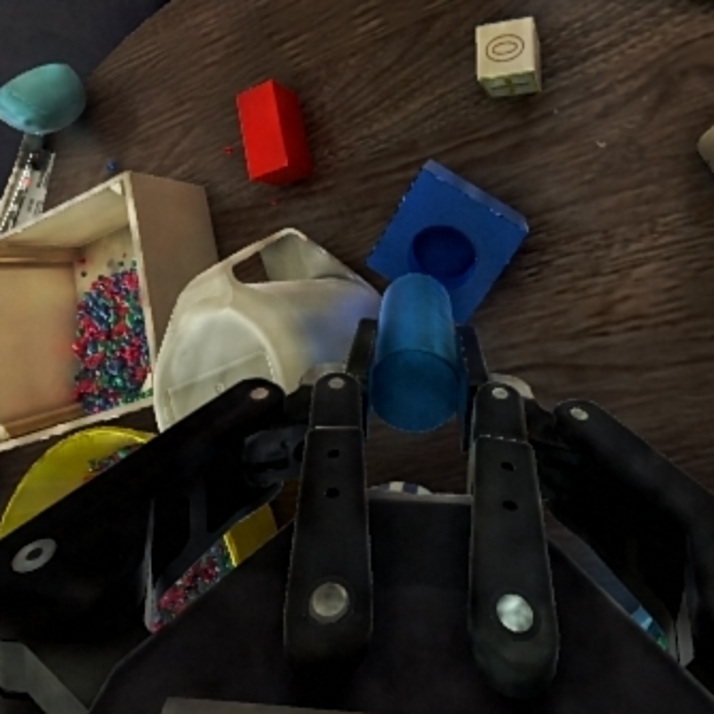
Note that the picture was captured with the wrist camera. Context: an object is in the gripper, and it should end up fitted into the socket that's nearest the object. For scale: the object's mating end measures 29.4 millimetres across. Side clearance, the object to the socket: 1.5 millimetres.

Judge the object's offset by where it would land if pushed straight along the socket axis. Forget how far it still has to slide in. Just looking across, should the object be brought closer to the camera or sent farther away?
closer
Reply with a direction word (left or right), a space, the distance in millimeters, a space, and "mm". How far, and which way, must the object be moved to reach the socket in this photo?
right 3.9 mm
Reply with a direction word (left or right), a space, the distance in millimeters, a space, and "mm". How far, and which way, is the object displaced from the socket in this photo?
left 3.9 mm
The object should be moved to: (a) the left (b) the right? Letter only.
b
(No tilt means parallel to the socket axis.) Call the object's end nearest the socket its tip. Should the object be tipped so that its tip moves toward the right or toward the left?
Its tip should move toward the right.
